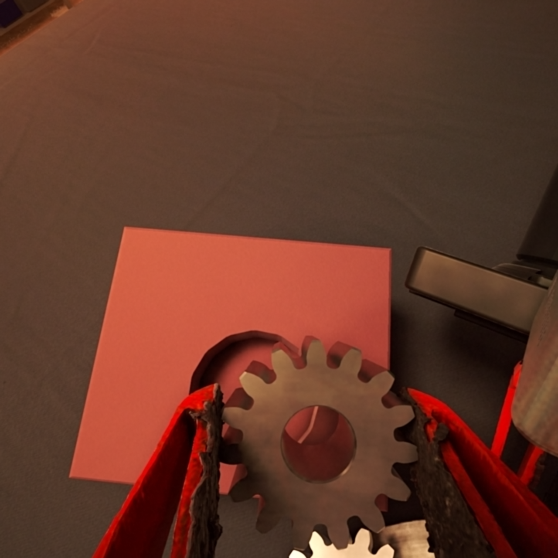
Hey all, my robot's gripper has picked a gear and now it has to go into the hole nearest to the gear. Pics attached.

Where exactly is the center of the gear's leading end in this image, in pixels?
(310, 415)
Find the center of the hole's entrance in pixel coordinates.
(253, 395)
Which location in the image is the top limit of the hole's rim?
(254, 330)
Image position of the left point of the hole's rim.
(188, 395)
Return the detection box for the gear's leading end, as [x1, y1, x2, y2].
[231, 336, 389, 497]
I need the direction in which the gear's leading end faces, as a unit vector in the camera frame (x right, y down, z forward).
[0.01, 0.10, 1.00]
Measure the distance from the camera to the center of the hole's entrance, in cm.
14.5 cm
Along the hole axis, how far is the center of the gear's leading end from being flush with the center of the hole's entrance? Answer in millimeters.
Hard to tell when looking along the axis: about 23 to 39 mm. A look from the side would help.
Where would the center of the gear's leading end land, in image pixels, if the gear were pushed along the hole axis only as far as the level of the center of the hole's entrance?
(305, 414)
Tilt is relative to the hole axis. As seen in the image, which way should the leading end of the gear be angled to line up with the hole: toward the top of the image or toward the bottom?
bottom
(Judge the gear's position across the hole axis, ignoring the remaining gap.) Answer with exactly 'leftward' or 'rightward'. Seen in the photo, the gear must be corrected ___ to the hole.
leftward
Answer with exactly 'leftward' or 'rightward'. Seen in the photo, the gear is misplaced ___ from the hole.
rightward
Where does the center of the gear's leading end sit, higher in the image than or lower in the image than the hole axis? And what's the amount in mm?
Lower, 6 mm
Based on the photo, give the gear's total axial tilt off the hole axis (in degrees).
11.6°
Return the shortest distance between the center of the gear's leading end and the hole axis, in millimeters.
18 mm
